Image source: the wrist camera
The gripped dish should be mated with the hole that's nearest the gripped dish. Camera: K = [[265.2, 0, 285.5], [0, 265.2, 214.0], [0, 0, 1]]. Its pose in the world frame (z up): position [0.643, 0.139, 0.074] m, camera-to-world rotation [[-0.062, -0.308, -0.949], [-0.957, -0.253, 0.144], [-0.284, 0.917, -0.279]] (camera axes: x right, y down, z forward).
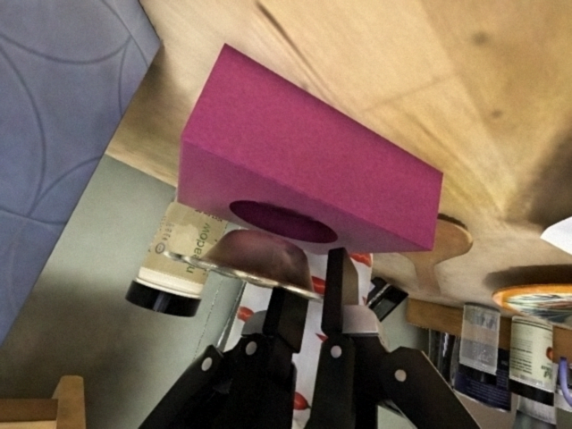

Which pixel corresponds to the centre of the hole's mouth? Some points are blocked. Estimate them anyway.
x=282, y=224

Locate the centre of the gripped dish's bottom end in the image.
x=268, y=240

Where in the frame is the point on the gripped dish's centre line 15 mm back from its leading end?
x=260, y=267

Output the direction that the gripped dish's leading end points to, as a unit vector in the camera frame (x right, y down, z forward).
[0.27, -0.92, 0.29]

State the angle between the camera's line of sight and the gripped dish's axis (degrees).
80

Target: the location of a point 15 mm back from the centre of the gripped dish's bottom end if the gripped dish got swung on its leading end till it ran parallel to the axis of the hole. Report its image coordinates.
x=259, y=266

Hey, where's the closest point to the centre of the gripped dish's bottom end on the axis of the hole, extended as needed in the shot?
x=277, y=242

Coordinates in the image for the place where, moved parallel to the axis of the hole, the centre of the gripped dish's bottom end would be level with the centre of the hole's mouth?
x=274, y=223

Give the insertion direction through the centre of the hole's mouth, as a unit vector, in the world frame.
[0.00, 0.00, -1.00]

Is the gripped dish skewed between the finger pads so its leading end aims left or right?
right

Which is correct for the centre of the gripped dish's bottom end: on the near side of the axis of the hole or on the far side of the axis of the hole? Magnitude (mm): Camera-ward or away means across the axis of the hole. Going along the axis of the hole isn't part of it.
Can't tell exactly from this view: somewhere between 3.0 mm to the near side and 7.0 mm to the far side. I'd look again from closer, or from another side.

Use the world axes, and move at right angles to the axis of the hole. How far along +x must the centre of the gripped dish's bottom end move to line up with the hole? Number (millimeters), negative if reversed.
+1.8

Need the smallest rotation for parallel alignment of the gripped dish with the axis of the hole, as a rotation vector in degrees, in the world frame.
[-1, -1, 0]

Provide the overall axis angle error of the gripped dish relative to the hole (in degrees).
1
